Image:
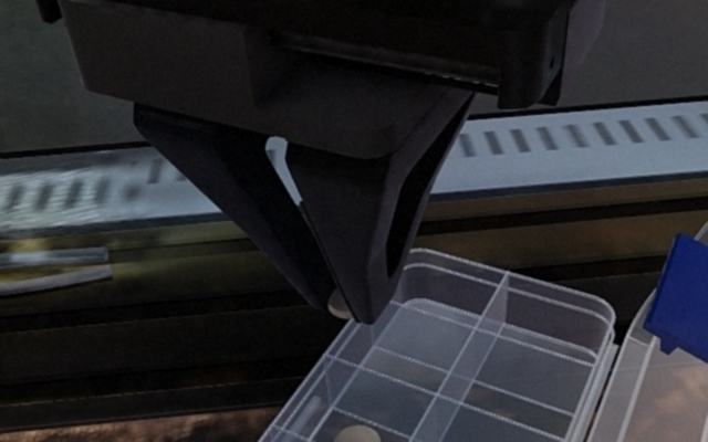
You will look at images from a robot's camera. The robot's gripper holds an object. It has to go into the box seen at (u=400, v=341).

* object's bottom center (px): [350, 306]
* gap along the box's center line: 1.4 mm
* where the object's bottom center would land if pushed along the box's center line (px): [350, 310]
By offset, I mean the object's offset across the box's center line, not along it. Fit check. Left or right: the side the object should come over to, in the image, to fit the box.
Right
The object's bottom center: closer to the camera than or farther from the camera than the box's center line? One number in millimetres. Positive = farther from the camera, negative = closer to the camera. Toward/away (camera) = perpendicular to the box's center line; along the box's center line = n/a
+12.5
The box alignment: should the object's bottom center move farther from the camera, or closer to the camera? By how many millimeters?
12.5 mm closer
